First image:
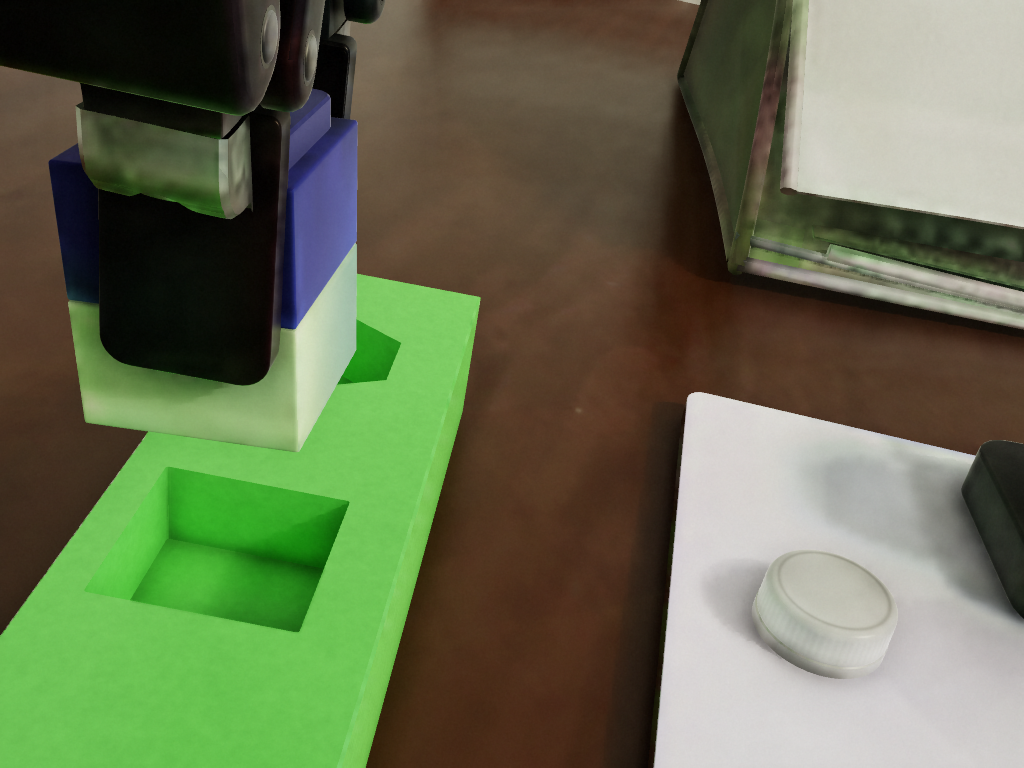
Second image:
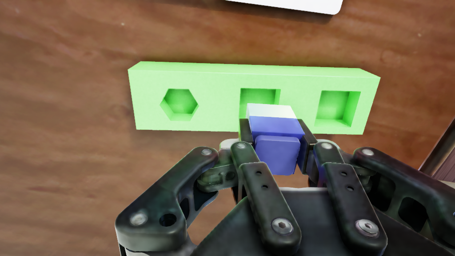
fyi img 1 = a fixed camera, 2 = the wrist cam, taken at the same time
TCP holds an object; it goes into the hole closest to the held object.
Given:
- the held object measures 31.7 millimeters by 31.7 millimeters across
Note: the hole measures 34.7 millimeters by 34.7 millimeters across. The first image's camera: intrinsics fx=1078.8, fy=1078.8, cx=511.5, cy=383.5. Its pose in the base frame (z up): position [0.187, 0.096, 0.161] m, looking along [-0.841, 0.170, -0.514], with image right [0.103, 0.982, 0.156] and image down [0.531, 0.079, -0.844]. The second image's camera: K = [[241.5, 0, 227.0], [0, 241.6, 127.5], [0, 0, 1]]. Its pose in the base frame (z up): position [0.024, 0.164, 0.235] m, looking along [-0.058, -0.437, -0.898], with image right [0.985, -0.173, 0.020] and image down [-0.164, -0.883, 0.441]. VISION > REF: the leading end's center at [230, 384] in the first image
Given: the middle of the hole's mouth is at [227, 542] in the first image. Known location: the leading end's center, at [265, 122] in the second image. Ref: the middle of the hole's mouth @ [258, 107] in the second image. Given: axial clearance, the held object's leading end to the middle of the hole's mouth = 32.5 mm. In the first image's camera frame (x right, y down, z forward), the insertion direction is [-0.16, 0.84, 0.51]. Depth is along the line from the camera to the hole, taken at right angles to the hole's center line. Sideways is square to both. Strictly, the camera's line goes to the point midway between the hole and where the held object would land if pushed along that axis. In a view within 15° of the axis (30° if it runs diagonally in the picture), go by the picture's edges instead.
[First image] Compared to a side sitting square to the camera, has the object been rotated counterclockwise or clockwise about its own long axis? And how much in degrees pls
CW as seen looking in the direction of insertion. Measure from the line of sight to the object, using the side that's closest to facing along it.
clockwise, 22°
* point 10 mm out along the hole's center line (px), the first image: [228, 496]
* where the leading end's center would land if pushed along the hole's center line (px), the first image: [226, 545]
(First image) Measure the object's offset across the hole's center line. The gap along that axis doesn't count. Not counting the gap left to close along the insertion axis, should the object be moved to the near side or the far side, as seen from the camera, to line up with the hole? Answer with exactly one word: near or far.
far
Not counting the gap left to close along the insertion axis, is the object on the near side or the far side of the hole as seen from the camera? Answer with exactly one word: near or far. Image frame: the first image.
near
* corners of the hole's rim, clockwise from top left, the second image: [240, 87], [280, 89], [275, 125], [238, 124]
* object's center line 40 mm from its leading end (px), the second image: [274, 154]
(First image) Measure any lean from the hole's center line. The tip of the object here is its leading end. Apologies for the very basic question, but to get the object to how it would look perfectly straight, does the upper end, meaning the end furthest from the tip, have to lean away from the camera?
No
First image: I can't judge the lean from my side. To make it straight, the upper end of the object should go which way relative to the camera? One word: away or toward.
toward
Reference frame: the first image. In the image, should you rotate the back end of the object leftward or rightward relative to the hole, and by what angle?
Rightward, 4°
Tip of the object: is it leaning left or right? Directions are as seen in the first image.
Right.
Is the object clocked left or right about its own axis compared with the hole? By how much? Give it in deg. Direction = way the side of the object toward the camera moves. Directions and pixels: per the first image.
left, 2°
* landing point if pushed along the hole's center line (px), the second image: [259, 107]
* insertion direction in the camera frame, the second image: [-0.02, -0.44, 0.90]
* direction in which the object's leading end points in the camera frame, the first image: [-0.08, 0.86, 0.50]
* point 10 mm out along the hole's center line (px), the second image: [260, 111]
